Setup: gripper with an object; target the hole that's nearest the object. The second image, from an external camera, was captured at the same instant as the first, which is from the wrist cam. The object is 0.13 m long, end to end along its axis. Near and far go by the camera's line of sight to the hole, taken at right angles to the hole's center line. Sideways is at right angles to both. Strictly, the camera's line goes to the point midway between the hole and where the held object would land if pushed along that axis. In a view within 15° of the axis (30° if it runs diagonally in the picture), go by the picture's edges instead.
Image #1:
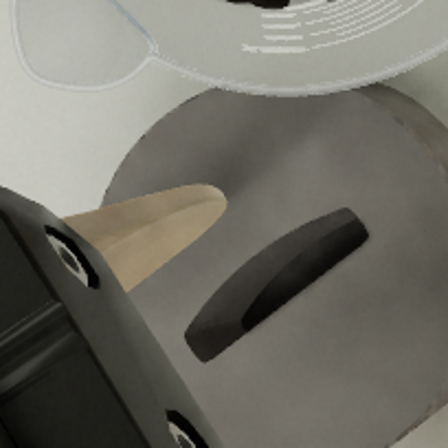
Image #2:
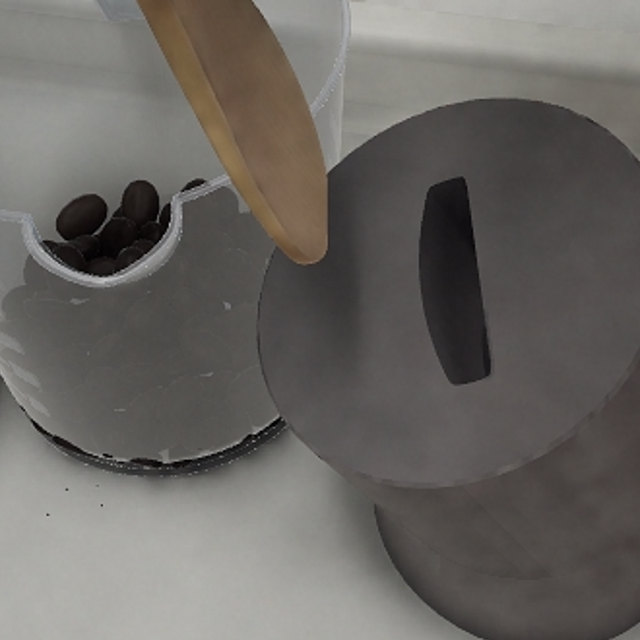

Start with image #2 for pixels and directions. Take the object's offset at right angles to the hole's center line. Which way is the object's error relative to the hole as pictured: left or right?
Left
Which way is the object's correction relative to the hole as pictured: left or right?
Right
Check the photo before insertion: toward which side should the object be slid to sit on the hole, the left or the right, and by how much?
The right, 8.5 mm
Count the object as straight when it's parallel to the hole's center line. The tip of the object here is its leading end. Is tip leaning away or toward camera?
toward
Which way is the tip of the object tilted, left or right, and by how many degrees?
Left, 5 degrees
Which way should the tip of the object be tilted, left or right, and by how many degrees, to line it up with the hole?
Right, 5 degrees
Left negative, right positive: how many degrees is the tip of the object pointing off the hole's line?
-5°
